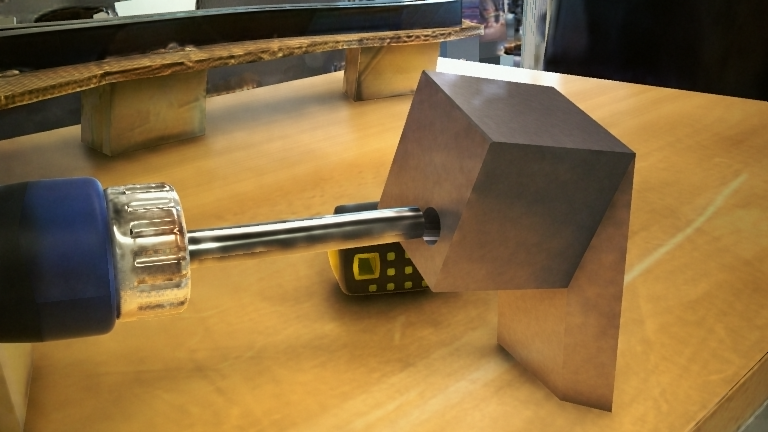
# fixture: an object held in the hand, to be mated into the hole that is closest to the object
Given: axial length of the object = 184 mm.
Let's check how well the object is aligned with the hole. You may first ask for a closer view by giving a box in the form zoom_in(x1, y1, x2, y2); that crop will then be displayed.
zoom_in(290, 90, 480, 280)
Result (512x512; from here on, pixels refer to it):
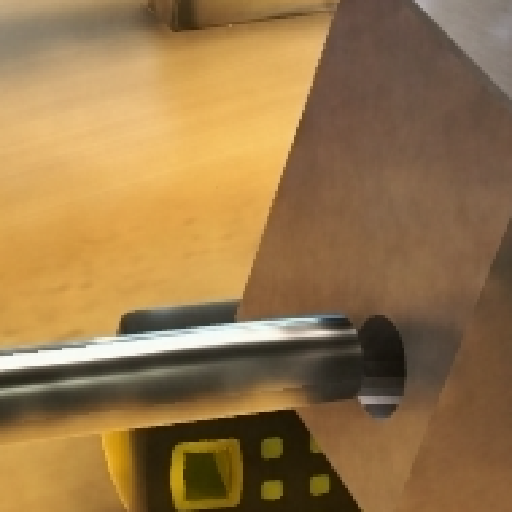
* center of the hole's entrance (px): [379, 366]
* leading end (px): [343, 356]
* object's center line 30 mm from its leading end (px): [24, 388]
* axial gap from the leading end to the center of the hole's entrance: 1 mm
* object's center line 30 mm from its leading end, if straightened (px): [31, 350]
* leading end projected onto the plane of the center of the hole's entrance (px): [351, 356]

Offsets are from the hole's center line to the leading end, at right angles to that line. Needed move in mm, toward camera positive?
5 mm

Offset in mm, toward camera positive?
-5 mm

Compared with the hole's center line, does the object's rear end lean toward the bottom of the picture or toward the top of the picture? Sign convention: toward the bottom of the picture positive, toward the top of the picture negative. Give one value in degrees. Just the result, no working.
6

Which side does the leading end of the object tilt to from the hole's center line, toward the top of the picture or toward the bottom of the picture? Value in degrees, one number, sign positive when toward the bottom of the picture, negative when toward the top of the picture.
-6

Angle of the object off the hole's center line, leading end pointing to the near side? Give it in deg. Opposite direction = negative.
4
